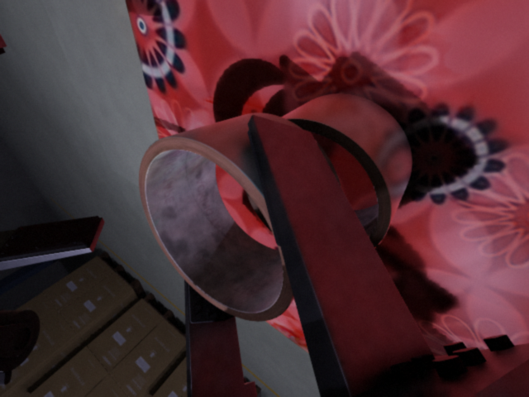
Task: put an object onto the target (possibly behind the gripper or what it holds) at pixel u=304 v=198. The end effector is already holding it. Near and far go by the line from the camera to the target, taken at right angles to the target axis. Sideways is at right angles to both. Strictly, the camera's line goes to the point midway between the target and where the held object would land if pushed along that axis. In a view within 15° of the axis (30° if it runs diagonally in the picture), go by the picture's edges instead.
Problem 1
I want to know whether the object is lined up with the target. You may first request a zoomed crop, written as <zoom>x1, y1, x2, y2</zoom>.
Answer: <zoom>120, 0, 450, 330</zoom>
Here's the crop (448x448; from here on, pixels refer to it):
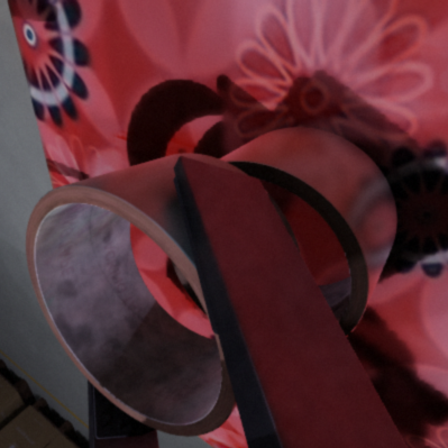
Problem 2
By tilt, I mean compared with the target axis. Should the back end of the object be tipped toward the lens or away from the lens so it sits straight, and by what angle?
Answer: Away from the lens, 6.1°
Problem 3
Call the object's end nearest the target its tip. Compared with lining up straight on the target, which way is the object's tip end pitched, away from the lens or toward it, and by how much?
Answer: Away from the lens, 6.1°
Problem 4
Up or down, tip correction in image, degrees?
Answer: Up 3.0°
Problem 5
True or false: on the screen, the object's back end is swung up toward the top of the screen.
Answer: True
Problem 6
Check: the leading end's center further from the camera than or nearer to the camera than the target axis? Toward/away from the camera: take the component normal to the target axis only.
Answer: further
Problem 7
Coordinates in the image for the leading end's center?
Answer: (199, 262)
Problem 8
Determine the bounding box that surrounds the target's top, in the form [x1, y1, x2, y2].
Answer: [165, 160, 369, 353]
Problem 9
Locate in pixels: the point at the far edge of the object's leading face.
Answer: (155, 308)
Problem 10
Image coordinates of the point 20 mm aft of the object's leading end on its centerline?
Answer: (169, 284)
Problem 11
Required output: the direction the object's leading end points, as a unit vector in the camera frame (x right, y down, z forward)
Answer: [0.56, -0.42, 0.72]
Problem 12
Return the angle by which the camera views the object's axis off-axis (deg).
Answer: 43.1 deg
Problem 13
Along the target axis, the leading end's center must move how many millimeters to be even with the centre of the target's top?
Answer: 9.1 mm
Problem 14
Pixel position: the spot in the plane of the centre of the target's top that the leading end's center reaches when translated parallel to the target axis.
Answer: (211, 251)
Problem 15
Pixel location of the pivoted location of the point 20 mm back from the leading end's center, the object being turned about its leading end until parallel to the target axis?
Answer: (168, 289)
